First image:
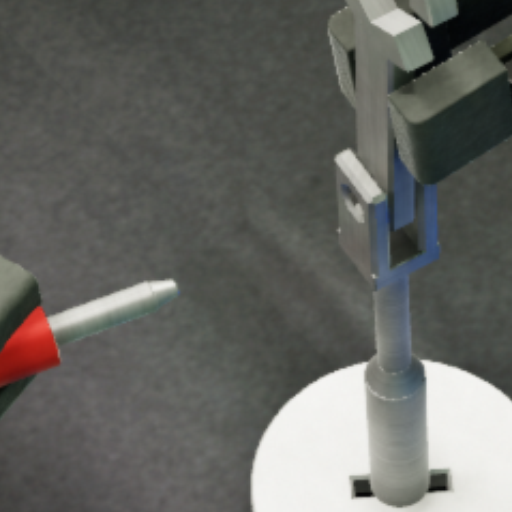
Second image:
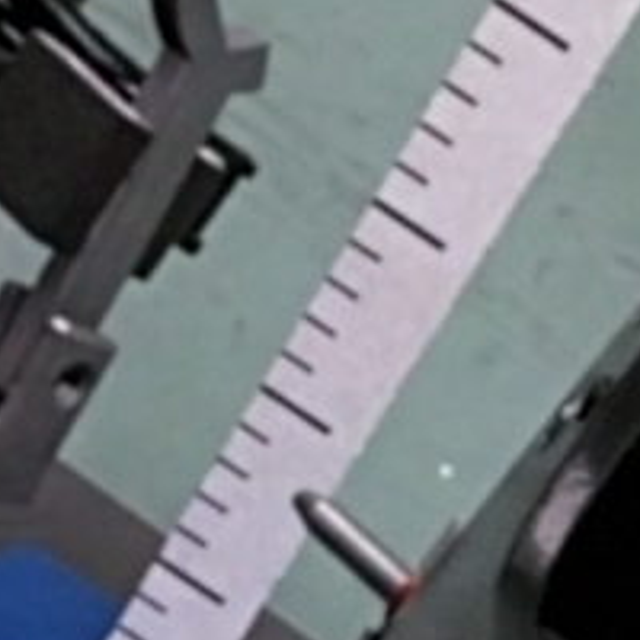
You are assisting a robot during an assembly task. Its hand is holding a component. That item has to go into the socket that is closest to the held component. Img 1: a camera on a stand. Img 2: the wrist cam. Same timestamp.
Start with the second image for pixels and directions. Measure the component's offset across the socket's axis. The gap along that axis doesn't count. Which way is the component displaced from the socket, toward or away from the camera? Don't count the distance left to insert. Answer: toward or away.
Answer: away
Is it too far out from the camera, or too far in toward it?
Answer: Too far out from the camera, 2 mm.
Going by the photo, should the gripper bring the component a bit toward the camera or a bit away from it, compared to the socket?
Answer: A bit toward the camera, 2 mm.
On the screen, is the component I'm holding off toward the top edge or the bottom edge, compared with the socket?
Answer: top
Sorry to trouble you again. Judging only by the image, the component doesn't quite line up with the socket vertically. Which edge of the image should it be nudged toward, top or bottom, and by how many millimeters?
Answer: Bottom, 7 mm
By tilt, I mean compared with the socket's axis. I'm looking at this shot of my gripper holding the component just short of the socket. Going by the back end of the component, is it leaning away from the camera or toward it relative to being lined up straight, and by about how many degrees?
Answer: Toward the camera, 8°
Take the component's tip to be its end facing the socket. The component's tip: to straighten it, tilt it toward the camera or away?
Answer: Toward, by 8°.
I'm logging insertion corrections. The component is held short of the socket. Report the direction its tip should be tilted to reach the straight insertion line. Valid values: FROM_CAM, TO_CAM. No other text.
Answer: TO_CAM
